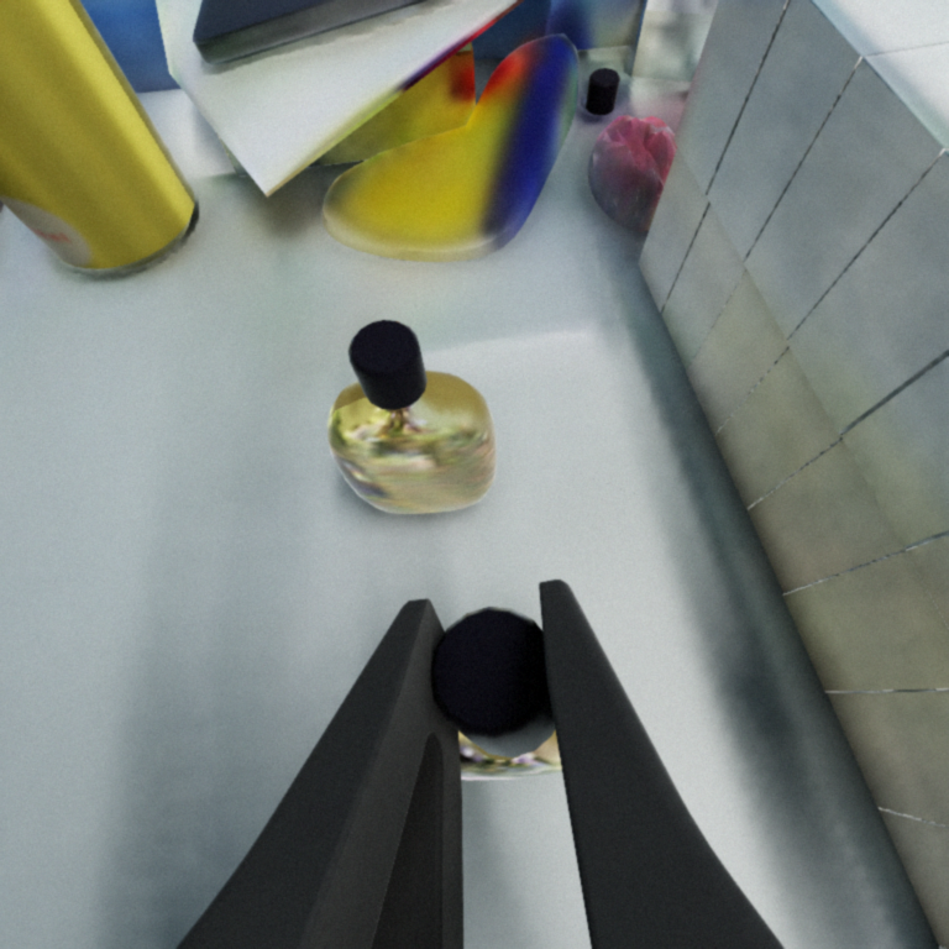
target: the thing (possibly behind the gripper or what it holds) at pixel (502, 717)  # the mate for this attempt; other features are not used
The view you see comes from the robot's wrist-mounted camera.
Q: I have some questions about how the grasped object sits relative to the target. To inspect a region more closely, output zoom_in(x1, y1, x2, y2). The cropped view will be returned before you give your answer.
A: zoom_in(390, 610, 640, 860)
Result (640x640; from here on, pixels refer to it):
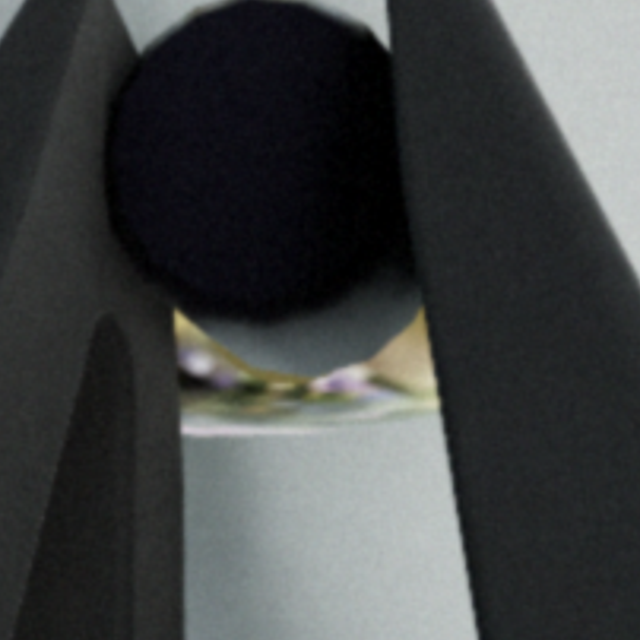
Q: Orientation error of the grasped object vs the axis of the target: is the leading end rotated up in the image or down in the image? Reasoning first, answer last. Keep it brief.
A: Leading end at (303, 218)
10 mm back along its center line: (270, 165)
If it were straight, that would be at (306, 215)
The difference has a component of 50.7 px up in the image
At about 23.05 px/mm, that's 50.7 / 23.05 = 2.2 mm
Its rear end leans asin(2.2 / 10) = 13° that way, so its leading end points down in the image
Answer: down
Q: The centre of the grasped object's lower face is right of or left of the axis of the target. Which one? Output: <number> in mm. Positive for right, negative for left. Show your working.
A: Leading end at (303, 218), target at (286, 274)
Gap along the axis ≈ 10.1 mm
Pushed straight on, it lands at (301, 220)
Its miss has a component of 16.2 px right
Scale that way ≈ 16.67 px/mm
Offset = 16.2 / 16.67 = 1.0 mm
Answer: +1.0
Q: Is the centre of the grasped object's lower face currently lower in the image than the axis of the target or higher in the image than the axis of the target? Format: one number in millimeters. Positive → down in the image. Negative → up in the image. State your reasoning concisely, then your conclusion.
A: Leading end at (303, 218), target at (286, 274)
Gap along the axis ≈ 10.1 mm
Pushed straight on, it lands at (301, 220)
Its miss has a component of 54.2 px up in the image
Scale that way ≈ 18.32 px/mm
Offset = 54.2 / 18.32 = 3.0 mm
Answer: -3.0
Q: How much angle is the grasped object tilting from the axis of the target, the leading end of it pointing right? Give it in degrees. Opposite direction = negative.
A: +10
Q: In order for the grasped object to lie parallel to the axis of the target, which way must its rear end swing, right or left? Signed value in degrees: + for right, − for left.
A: +10
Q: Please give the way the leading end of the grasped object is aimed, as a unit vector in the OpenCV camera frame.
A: [0.21, 0.59, 0.78]
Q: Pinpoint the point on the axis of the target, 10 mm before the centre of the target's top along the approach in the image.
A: (286, 279)
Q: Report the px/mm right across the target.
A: 16.8
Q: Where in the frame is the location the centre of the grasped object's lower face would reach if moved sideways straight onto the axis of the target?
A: (286, 279)
